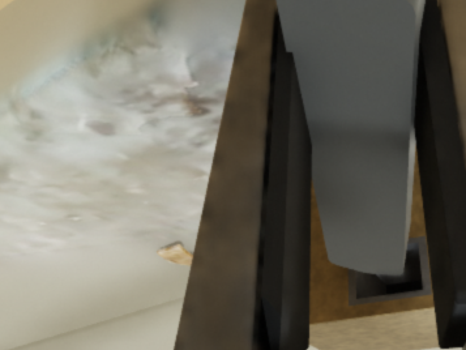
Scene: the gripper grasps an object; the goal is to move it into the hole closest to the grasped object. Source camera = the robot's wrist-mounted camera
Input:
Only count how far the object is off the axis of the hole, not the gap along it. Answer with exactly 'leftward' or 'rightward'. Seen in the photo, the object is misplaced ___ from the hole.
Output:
rightward
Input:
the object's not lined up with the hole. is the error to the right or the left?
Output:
to the right
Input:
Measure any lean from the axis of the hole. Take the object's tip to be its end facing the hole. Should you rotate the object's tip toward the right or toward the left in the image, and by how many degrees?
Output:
Toward the right, 15°
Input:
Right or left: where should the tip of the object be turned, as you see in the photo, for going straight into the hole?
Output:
right
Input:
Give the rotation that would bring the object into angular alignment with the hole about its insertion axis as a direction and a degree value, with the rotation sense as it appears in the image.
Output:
anticlockwise 13 deg
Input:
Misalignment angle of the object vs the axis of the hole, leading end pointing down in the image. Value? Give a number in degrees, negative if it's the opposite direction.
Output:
1
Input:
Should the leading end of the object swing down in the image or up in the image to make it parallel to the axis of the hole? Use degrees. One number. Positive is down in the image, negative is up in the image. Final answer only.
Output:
-1
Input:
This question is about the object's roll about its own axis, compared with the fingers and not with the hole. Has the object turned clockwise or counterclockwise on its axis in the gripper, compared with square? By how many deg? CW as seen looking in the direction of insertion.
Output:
Clockwise, 13°
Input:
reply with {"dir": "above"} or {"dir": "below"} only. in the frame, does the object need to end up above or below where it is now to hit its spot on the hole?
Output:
{"dir": "above"}
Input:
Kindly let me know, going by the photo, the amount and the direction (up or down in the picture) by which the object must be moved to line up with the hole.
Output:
Up, 1.5 mm
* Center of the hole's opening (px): (387, 270)
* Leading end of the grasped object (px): (370, 248)
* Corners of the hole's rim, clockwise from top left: (355, 252), (418, 242), (422, 289), (356, 298)
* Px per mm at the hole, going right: 3.4
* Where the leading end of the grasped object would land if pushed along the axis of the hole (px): (393, 275)
